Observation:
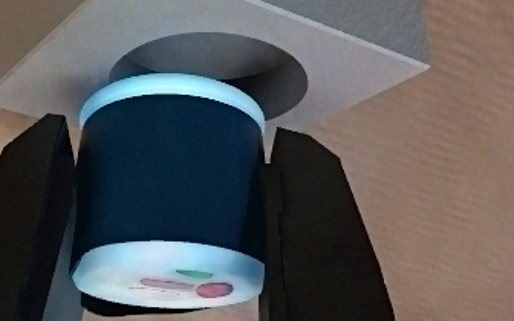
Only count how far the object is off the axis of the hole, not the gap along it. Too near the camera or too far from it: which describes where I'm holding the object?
Too far from it.

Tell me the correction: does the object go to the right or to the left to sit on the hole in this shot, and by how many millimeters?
To the right, 6 millimeters
